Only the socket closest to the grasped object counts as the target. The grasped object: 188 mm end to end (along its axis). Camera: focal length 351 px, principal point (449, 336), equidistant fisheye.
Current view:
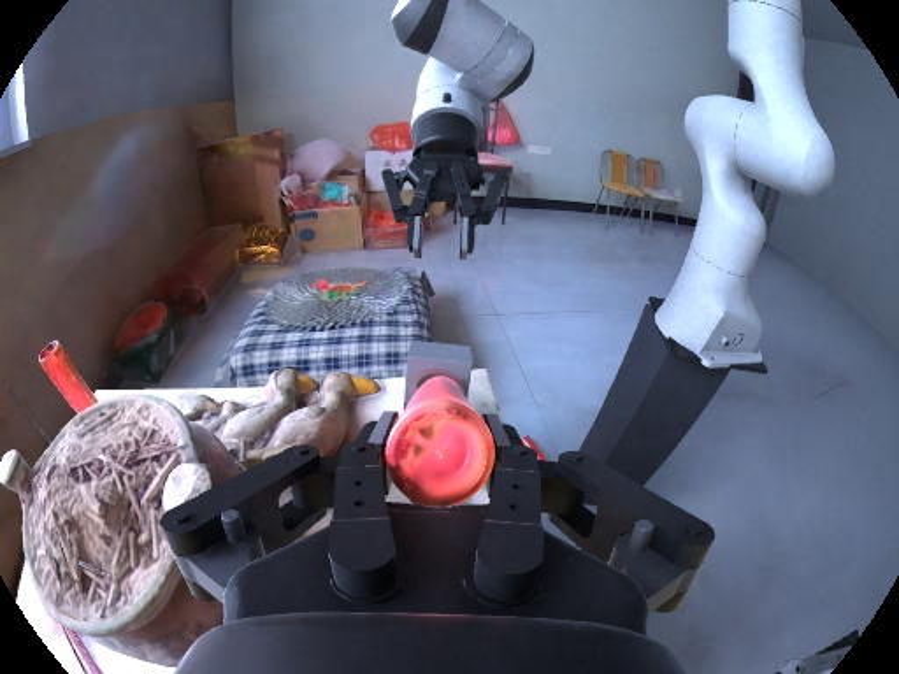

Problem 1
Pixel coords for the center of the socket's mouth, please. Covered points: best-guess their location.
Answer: (436, 392)
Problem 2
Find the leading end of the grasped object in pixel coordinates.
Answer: (440, 397)
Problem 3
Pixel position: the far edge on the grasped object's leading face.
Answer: (439, 418)
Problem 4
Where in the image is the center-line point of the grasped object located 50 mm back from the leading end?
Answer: (441, 403)
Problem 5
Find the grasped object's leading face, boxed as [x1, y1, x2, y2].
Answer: [419, 376, 462, 417]
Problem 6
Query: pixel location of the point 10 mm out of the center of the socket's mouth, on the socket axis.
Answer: (436, 398)
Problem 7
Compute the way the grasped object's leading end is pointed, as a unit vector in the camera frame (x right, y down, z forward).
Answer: [-0.03, 0.07, 1.00]
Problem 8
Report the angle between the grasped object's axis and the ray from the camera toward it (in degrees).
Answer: 6°
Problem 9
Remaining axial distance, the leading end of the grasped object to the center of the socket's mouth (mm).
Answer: Unclear from this far: probably 0 to 31 mm. A closer look would settle it.
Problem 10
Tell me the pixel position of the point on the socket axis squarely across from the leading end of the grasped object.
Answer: (436, 397)
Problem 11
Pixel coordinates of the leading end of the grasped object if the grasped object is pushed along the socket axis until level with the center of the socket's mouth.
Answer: (440, 392)
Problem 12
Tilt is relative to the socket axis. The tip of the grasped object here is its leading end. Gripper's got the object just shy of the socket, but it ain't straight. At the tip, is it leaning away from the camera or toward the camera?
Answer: Away
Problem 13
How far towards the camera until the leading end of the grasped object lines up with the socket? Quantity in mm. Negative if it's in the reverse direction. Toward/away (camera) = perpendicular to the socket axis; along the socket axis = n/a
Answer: -0.3
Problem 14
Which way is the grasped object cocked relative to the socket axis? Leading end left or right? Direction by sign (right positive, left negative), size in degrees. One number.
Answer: 0
